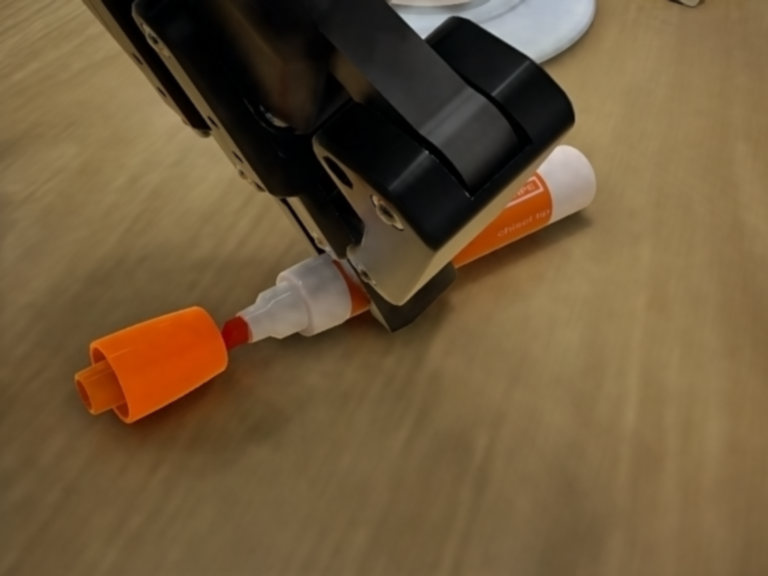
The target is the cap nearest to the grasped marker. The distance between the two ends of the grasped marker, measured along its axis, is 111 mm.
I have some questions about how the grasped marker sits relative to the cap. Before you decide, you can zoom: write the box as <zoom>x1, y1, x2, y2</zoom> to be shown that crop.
<zoom>130, 240, 320, 430</zoom>
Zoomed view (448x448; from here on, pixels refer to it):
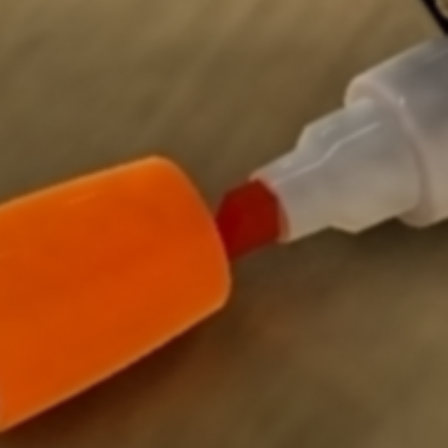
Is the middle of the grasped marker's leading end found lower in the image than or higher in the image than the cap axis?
lower
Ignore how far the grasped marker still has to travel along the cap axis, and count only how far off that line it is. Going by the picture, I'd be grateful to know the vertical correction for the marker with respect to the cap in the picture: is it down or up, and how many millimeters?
Up, 1.8 mm
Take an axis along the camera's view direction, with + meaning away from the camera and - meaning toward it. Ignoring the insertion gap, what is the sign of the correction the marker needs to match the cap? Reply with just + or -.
-
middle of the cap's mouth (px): (188, 231)
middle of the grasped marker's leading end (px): (213, 241)
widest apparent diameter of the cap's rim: 141 px
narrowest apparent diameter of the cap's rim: 45 px
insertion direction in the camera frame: [-0.79, 0.37, -0.49]
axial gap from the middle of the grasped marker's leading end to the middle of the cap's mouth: 2.6 mm
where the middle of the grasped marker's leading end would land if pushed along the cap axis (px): (189, 252)
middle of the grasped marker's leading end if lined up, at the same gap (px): (213, 220)
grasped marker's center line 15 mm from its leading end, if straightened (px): (350, 179)
